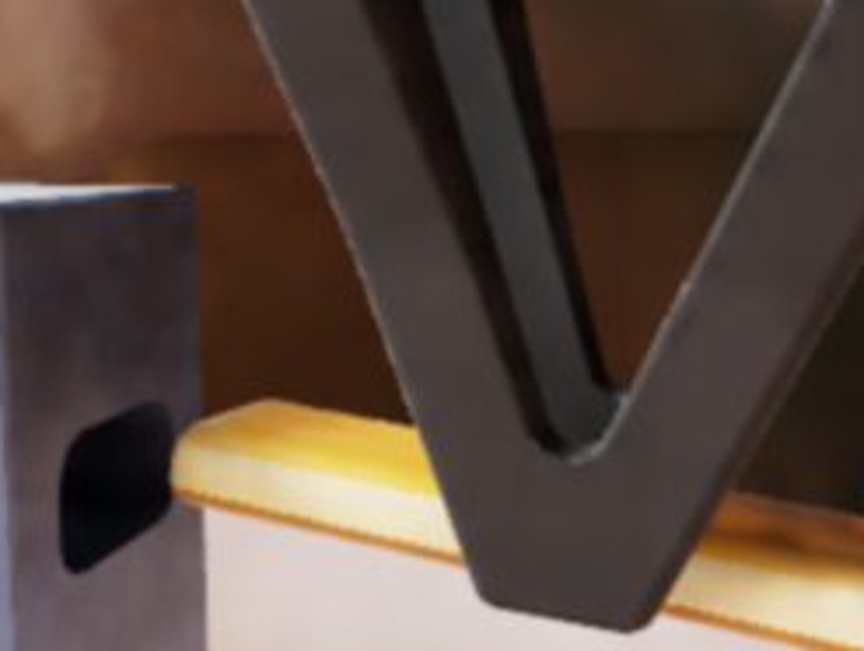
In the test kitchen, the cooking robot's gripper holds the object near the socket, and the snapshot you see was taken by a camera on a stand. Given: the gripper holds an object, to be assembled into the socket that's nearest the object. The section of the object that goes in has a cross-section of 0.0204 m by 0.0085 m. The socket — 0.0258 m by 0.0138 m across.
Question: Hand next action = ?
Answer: Swing the object's rear end 7 deg up in the image and 3 deg away from the camera, pivoting on its leading end. Shift the object 4 mm down in the image and 2 mm toward the camera. Then guide it straight in.
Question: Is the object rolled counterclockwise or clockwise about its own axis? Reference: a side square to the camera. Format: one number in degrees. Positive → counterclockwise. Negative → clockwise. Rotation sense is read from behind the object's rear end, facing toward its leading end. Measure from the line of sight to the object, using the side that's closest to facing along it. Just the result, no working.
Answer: 16
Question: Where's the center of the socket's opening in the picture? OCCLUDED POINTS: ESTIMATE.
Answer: [122, 480]
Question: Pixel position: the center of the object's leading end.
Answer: [209, 444]
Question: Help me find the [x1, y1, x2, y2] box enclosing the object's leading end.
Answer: [162, 402, 249, 494]
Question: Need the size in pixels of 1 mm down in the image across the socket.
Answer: 9.9
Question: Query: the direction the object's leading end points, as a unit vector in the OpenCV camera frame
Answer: [-0.93, -0.16, 0.34]
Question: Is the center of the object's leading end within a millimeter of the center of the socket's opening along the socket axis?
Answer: no
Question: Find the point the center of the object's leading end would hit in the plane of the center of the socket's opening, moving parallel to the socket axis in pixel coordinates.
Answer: [135, 439]
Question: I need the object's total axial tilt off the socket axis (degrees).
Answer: 8
